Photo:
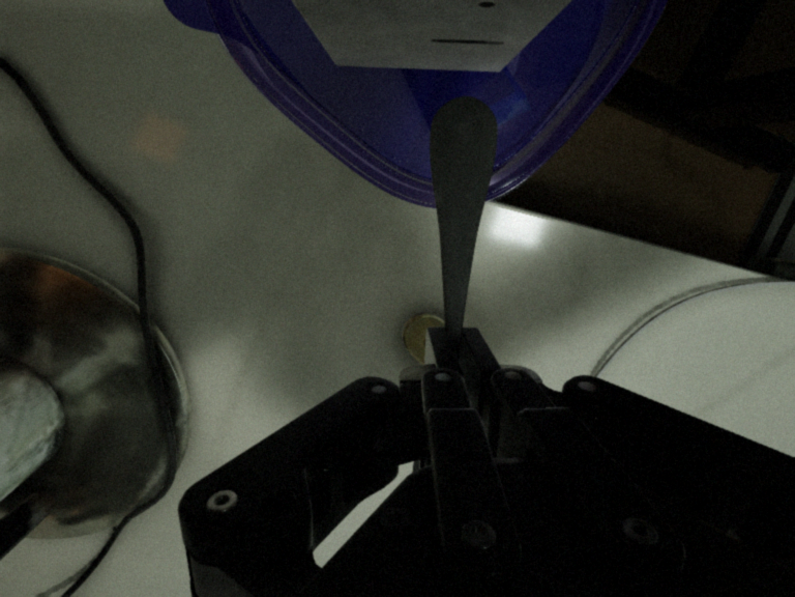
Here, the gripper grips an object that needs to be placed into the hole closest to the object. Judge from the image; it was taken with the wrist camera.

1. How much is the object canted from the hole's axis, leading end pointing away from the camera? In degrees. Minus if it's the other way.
2
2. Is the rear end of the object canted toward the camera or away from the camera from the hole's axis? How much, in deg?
2° toward
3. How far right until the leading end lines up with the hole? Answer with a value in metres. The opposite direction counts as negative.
-0.0007
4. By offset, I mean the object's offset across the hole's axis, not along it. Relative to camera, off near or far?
Near
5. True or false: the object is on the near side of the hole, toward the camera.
True
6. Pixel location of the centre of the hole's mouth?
(467, 41)
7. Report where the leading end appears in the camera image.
(465, 96)
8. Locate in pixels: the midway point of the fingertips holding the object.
(449, 350)
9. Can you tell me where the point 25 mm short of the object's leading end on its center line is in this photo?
(461, 176)
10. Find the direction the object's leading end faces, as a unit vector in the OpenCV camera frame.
[0.02, -0.97, -0.25]
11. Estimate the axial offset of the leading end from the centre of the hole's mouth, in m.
0.0169
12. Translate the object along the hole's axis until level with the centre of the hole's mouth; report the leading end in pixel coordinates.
(470, 37)
